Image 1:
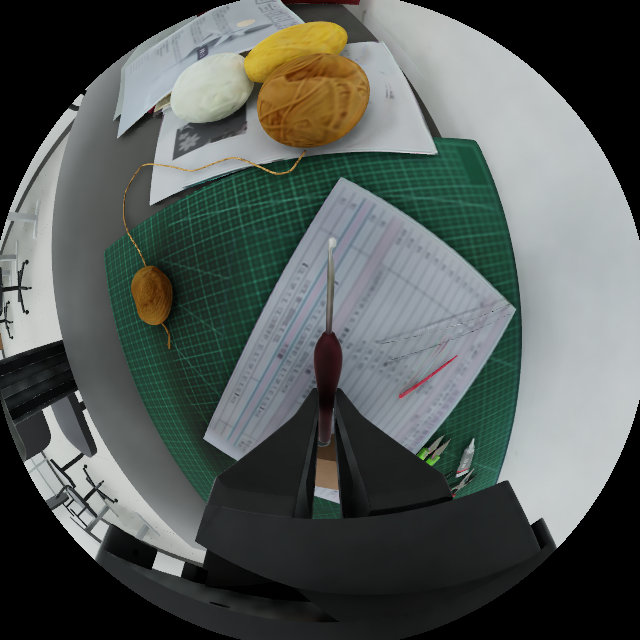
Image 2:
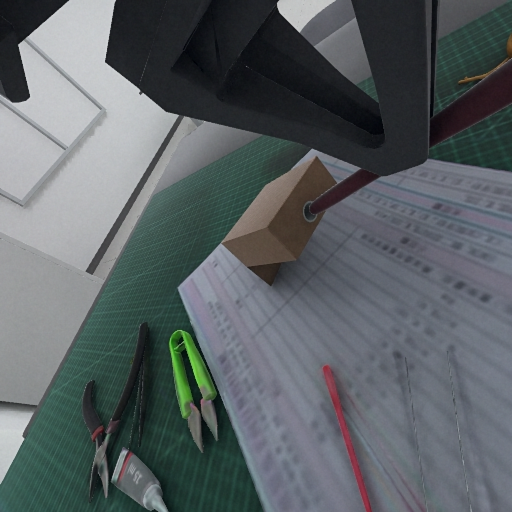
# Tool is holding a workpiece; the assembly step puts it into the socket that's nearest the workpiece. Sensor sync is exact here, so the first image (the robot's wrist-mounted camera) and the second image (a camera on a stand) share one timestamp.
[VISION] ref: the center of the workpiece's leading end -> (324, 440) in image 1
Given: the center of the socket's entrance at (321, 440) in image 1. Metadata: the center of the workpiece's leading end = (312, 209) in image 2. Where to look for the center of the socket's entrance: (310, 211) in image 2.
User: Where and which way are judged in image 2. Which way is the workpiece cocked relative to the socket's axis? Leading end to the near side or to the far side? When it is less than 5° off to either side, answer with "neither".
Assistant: Far side

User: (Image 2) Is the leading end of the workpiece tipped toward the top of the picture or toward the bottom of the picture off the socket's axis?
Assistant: Down

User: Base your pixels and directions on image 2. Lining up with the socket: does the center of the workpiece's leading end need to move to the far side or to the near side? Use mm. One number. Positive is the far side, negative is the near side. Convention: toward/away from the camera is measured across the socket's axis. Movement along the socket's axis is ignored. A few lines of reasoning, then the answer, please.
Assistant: Image 2: leading end at (312, 209), socket at (310, 211)
Image 1: leading end at (324, 440), socket at (321, 440)
Let g be the gap along the axis, d the offset away from image 2's camera, and s the offset downward in image 2
s ≈ -0.5 mm
In image 2 it looks 1.2 mm out along the axis: 0.73 g + 0.68 d = 1.2
In image 1 it looks 1.8 mm across the axis (right is positive): -0.75 d + 0.66 s = 1.8
Solving: g = 4.3 mm, d = -2.8 mm
So: 2.8
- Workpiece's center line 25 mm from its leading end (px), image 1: (325, 425)
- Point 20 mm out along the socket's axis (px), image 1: (322, 424)
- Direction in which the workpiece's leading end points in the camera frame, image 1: [0.00, 0.79, 0.61]
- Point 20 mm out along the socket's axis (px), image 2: (340, 201)
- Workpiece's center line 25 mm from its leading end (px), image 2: (344, 189)
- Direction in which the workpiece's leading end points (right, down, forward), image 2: [-0.36, 0.20, 0.91]
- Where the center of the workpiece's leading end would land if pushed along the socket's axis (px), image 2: (306, 211)
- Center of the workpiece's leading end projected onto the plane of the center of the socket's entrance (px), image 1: (324, 443)

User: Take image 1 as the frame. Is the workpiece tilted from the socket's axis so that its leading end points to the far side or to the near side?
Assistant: Far side

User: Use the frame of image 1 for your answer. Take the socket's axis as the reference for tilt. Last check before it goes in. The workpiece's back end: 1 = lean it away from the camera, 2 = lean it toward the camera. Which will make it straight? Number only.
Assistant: 1
